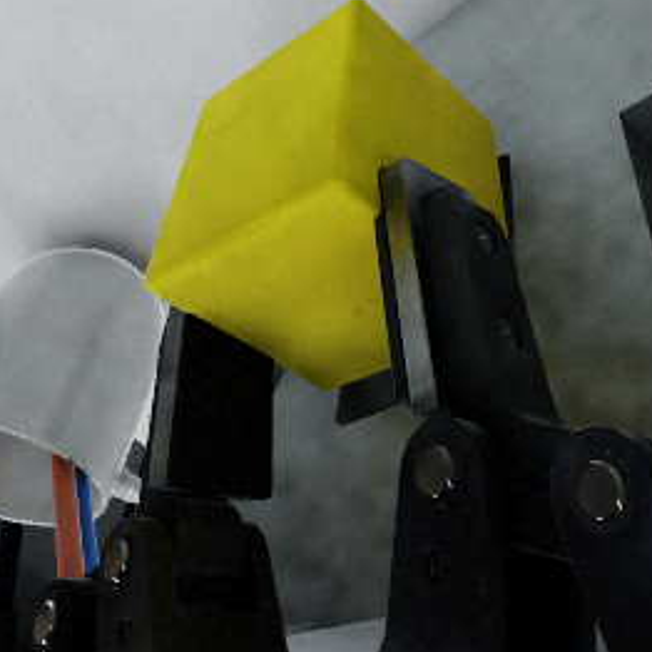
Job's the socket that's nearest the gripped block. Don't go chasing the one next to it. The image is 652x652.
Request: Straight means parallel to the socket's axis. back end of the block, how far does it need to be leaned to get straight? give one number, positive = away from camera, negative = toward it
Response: +8°
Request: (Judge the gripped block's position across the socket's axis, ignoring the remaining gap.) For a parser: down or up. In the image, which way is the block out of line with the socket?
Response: up
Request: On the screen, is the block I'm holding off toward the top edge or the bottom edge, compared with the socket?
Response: top
